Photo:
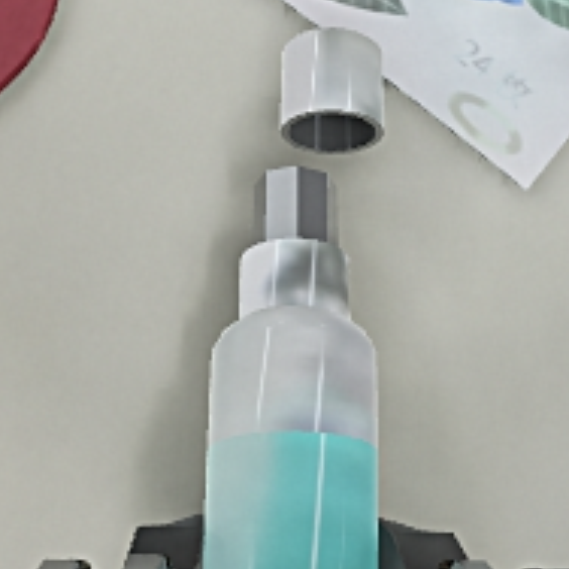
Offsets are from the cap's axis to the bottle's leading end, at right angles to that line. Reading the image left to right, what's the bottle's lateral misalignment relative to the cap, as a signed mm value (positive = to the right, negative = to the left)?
-8.7 mm
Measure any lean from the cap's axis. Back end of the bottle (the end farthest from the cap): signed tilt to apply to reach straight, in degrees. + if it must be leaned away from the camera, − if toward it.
6.7°
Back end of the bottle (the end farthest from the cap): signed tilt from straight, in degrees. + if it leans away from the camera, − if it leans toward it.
-6.7°
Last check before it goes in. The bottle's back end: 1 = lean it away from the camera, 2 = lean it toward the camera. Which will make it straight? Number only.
1
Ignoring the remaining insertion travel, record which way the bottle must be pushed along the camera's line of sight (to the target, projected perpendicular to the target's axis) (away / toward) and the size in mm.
Toward, 2.7 mm
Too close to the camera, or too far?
Too far.
